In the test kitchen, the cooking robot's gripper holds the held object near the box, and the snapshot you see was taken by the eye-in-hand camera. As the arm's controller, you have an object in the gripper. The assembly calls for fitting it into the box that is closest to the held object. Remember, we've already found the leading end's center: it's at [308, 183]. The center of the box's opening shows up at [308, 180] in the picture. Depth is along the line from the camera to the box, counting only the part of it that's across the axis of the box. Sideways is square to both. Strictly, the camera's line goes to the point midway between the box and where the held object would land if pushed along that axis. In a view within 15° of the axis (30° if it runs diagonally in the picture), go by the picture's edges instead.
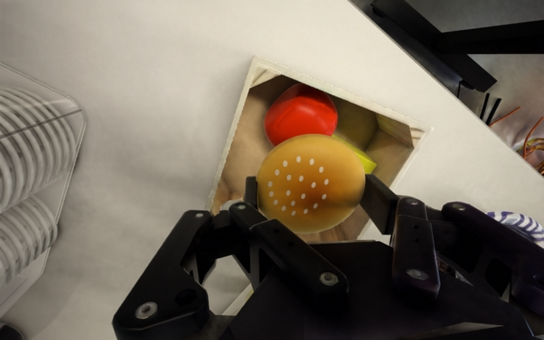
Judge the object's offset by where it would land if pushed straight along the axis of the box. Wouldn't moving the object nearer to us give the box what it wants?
No
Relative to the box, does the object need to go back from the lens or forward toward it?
Back from the lens, 10.5 mm.
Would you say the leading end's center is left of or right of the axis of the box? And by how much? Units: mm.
left, 0.6 mm
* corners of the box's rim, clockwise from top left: [256, 64], [425, 131], [342, 260], [205, 223]
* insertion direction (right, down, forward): [-0.04, -0.43, 0.90]
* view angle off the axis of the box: 30°
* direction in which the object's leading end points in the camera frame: [-0.05, -0.45, 0.89]
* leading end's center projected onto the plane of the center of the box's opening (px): [303, 169]
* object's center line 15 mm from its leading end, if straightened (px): [312, 195]
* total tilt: 2°
